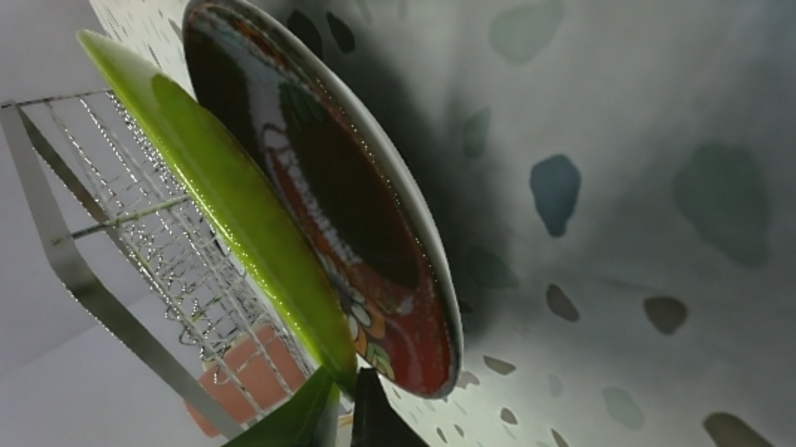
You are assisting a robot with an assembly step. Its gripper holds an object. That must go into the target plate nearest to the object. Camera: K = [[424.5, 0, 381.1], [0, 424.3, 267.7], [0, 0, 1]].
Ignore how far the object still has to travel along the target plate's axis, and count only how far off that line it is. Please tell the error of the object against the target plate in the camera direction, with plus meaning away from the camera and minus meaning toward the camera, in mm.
+8 mm
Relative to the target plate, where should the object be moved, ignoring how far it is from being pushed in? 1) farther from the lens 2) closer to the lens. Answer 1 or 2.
2
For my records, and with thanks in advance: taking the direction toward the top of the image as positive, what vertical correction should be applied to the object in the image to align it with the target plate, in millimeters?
-12 mm
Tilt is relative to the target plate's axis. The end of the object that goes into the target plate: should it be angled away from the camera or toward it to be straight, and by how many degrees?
Away from the camera, 5°
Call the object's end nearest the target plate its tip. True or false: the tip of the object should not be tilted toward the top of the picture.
True
